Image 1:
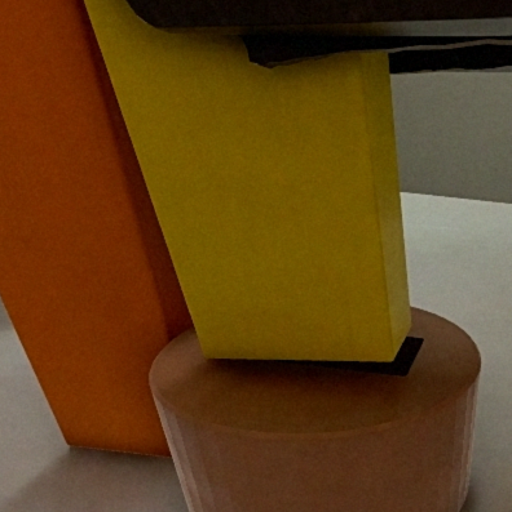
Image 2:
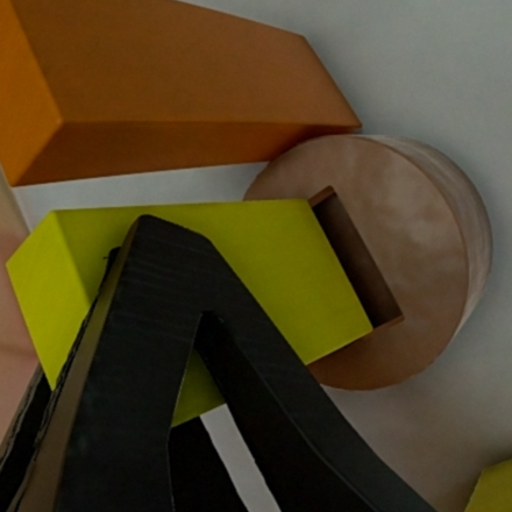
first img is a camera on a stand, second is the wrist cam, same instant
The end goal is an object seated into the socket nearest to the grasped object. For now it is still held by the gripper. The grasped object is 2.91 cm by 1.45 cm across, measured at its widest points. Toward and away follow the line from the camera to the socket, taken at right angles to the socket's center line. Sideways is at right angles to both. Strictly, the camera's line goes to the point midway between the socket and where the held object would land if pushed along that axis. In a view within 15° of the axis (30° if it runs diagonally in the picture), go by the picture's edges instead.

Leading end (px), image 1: x=316, y=342
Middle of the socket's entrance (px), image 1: x=331, y=346
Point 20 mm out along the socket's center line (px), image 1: x=321, y=228
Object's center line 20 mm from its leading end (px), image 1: x=290, y=212
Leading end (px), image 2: x=313, y=279
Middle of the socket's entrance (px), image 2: x=338, y=269
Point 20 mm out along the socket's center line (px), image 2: x=289, y=292
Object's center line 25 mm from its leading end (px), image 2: x=236, y=299
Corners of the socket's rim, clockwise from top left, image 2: x=274, y=222, x=330, y=183, x=405, y=319, x=343, y=349
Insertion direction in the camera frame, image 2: [0.60, -0.15, 0.78]
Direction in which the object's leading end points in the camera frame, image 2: [0.64, -0.07, 0.76]
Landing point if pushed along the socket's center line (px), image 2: x=319, y=276
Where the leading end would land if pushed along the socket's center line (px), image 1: x=317, y=356
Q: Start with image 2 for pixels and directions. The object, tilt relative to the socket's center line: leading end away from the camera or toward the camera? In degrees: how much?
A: 0.5° toward
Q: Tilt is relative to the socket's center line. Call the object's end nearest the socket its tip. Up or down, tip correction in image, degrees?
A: Up 5.4°
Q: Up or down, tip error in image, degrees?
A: Down 5.4°
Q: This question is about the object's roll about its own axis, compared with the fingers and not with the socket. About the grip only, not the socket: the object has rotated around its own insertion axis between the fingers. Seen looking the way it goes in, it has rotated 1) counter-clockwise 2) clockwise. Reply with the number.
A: 2
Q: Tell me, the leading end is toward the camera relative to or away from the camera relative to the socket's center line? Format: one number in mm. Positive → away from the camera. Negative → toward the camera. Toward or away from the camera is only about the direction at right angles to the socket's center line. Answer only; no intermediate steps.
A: 4.6
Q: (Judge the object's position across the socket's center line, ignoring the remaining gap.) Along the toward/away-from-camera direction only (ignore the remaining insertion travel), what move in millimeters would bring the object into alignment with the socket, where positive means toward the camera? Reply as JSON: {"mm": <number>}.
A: {"mm": 4.6}
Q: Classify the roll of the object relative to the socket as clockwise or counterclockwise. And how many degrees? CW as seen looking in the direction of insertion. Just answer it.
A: 1.2° counterclockwise
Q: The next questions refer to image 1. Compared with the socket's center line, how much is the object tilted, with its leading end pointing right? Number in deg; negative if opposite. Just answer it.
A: 5.0
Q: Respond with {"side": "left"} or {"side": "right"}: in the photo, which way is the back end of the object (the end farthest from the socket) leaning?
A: {"side": "left"}
